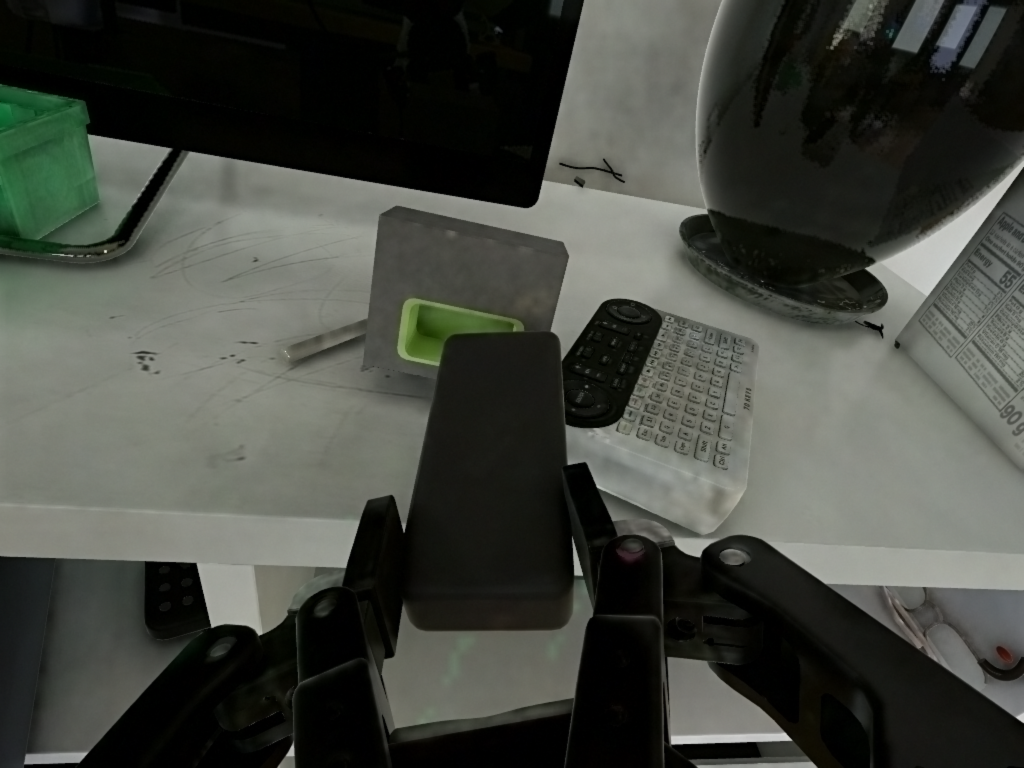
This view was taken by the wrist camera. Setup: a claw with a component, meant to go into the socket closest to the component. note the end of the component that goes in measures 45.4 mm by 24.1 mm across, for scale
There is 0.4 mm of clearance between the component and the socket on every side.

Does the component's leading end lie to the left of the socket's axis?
no
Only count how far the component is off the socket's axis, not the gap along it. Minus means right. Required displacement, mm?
19 mm
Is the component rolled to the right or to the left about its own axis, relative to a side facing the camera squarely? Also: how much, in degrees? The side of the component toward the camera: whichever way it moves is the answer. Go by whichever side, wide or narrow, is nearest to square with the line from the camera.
7.0° left
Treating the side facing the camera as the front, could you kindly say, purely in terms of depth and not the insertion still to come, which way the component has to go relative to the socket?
Toward the back
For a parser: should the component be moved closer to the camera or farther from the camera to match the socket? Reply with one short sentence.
It should be moved farther from the camera.
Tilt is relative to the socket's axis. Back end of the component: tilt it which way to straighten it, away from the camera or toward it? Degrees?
Toward the camera, 16.9°
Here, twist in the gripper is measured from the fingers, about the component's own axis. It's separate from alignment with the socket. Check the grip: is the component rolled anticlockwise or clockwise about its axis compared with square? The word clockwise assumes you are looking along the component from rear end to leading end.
clockwise
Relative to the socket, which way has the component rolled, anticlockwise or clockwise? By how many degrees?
15.0° anticlockwise
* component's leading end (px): [503, 352]
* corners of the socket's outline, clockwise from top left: [411, 301], [518, 323], [506, 376], [403, 355]
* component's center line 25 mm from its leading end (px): [501, 393]
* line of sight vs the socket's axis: 20.3°
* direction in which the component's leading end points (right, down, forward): [0.03, -0.66, 0.75]
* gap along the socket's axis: 17 mm
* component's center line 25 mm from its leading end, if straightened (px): [501, 376]
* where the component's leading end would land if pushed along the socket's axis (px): [504, 338]
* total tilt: 17.1°
